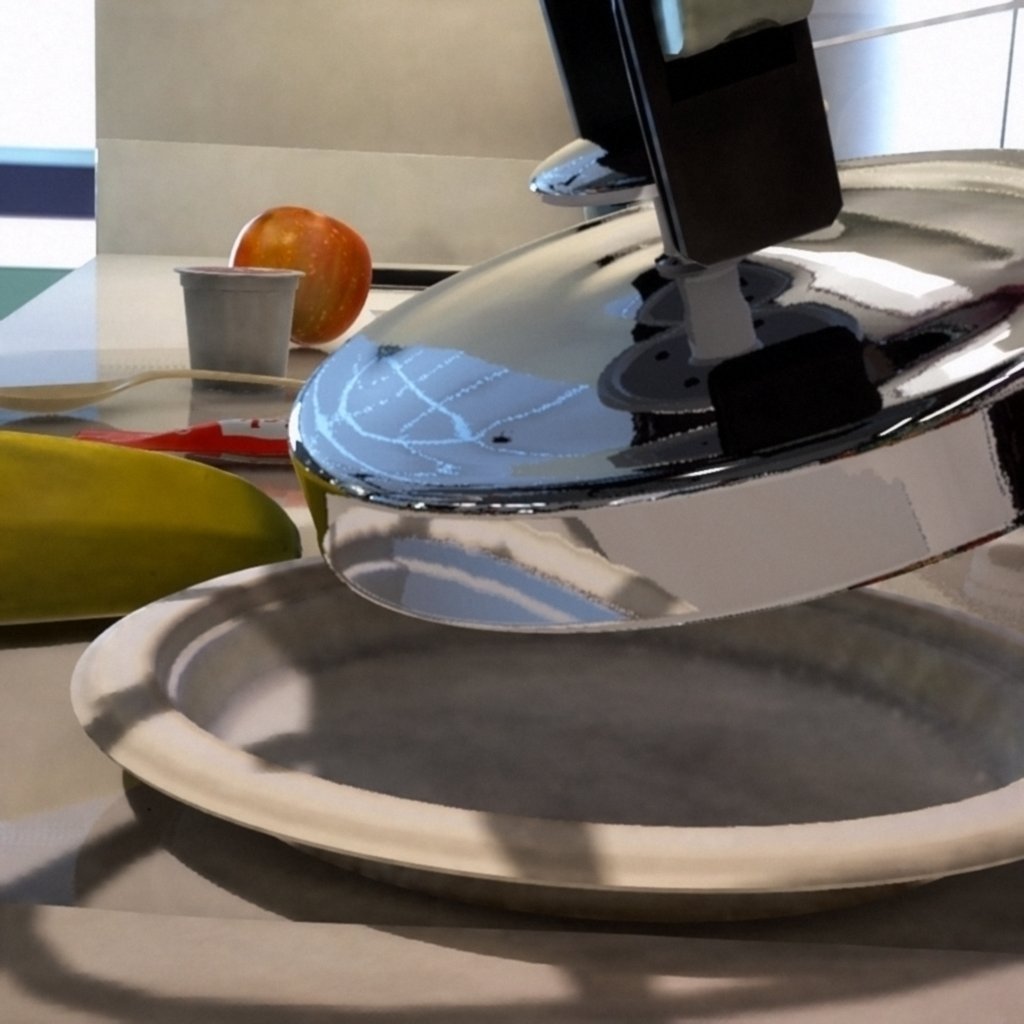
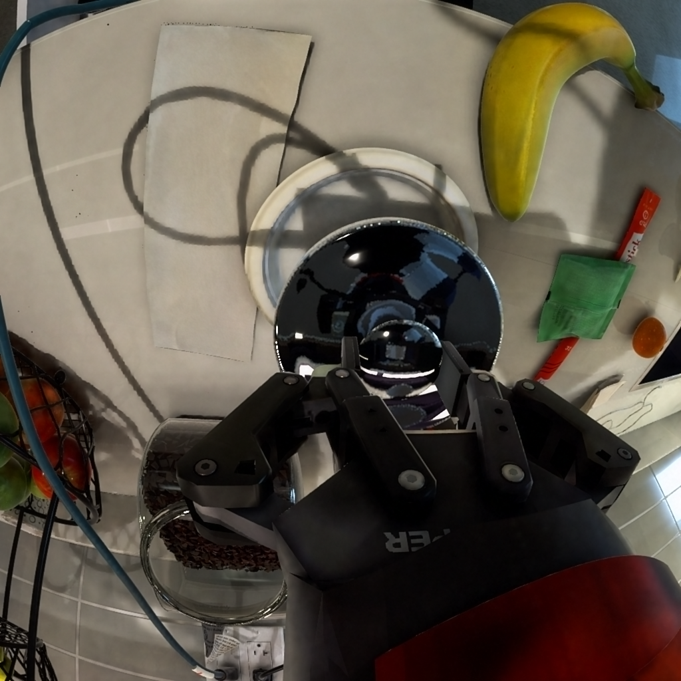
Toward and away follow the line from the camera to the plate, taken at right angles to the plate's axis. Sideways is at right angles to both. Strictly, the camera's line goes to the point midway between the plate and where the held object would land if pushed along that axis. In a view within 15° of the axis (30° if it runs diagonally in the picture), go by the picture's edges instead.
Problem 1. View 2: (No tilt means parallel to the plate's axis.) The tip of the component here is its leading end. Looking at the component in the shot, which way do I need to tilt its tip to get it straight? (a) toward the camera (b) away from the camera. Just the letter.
a

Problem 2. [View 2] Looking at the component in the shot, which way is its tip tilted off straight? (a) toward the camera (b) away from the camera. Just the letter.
b

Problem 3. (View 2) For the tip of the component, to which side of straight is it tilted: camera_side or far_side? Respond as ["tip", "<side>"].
["tip", "far_side"]

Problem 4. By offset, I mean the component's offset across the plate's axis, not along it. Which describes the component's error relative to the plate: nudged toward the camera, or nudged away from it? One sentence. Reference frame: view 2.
It's nudged away from the camera.

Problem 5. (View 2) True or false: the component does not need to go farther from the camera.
True

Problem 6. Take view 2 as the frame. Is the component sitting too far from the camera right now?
Yes
